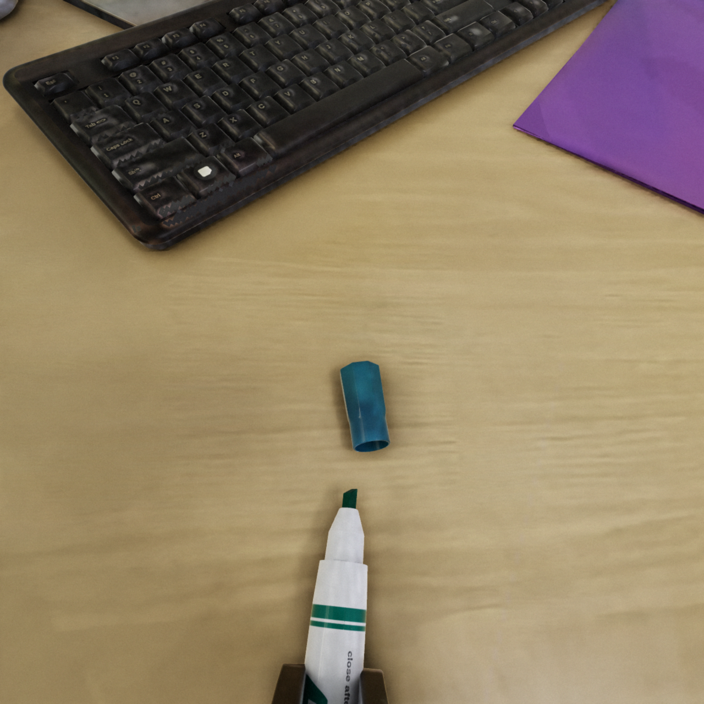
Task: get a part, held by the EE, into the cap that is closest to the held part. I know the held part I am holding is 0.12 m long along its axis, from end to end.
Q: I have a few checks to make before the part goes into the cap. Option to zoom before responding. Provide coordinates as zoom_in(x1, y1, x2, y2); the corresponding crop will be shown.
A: zoom_in(290, 420, 440, 570)
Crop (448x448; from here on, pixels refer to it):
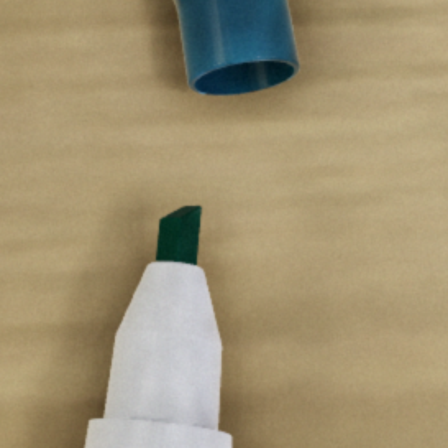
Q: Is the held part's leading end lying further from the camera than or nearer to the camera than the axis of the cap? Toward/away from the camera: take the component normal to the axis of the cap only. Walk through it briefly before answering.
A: Leading end at (186, 202), cap at (244, 78)
Gap along the axis ≈ 15.7 mm
Pushed straight in, it lands at (168, 75)
Its miss has a component of 14.8 px nearer to the camera
Scale that way ≈ 2.36 px/mm
Offset = 14.8 / 2.36 = 6.3 mm
=> nearer
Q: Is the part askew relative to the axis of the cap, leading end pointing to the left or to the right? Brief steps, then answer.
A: Leading end at (186, 202)
20 mm back along its center line: (169, 385)
If it were straight, that would be at (211, 384)
The difference has a component of 41.8 px to the left
At about 8.98 px/mm, that's 41.8 / 8.98 = 4.7 mm
Its tail end leans asin(4.7 / 20) = 14° that way, so its leading end points to the right
=> right
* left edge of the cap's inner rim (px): (194, 85)
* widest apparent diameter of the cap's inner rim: 101 px
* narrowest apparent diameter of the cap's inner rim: 30 px
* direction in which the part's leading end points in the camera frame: [0.10, -0.86, 0.49]
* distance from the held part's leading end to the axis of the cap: 11.3 mm
